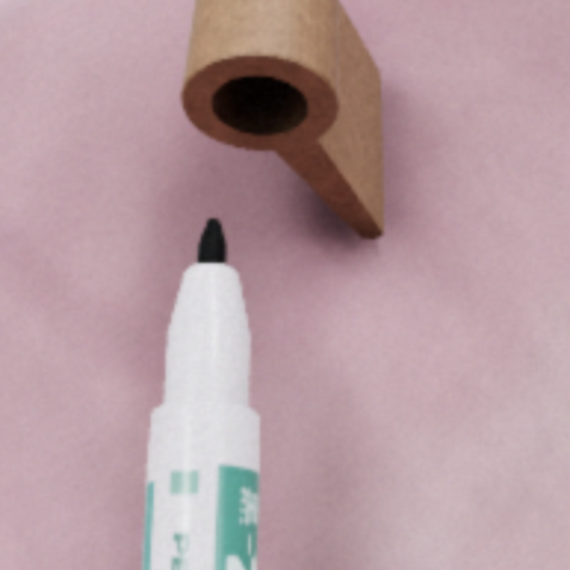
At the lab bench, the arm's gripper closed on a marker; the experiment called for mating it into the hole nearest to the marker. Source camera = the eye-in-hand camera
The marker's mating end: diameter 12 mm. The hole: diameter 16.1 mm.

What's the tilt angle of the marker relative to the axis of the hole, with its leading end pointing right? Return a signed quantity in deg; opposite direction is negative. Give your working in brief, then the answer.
Leading end at (213, 221)
30 mm back along its center line: (205, 407)
If it were straight, that would be at (194, 407)
The difference has a component of 11.5 px right
At about 7.07 px/mm, that's 11.5 / 7.07 = 1.6 mm
Its back end leans asin(1.6 / 30) = 3° that way, so its leading end points left
=> -3
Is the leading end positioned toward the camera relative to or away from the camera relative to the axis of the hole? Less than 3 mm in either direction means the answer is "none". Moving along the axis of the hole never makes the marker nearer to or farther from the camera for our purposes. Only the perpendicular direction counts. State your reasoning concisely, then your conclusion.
Leading end at (213, 221), hole at (259, 106)
Gap along the axis ≈ 21.8 mm
Pushed straight in, it lands at (224, 112)
Its miss has a component of 8.6 px away from the camera
Scale that way ≈ 3.61 px/mm
Offset = 8.6 / 3.61 = 2.4 mm
=> none
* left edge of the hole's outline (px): (211, 102)
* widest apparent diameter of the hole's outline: 97 px
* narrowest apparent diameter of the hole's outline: 59 px
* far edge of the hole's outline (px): (256, 134)
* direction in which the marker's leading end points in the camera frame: [0.04, -0.96, 0.26]
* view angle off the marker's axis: 60 deg
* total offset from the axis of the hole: 6.2 mm
